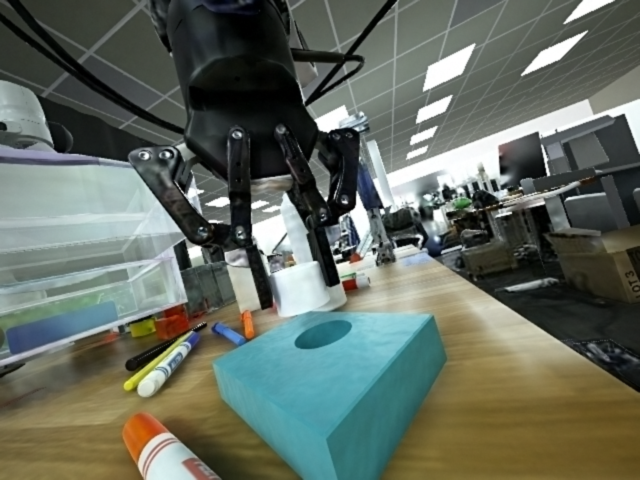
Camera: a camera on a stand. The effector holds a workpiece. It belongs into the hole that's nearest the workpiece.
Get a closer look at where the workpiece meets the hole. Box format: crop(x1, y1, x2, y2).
crop(260, 240, 400, 380)
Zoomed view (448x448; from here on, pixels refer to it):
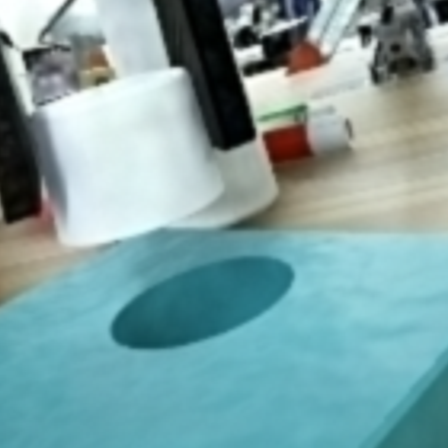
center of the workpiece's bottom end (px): (142, 211)
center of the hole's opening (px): (202, 298)
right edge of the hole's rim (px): (291, 266)
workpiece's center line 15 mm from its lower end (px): (122, 140)
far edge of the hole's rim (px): (191, 268)
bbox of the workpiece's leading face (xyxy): [59, 182, 223, 246]
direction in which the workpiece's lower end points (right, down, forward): [0.28, 0.96, -0.05]
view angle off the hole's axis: 70°
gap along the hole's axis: 17.4 mm
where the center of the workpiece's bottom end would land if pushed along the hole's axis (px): (167, 295)
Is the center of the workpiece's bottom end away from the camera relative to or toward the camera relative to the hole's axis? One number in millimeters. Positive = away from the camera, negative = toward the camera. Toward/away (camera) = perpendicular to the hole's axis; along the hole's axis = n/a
7.8
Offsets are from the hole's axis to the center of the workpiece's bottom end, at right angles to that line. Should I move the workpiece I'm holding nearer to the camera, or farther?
I should move it nearer.
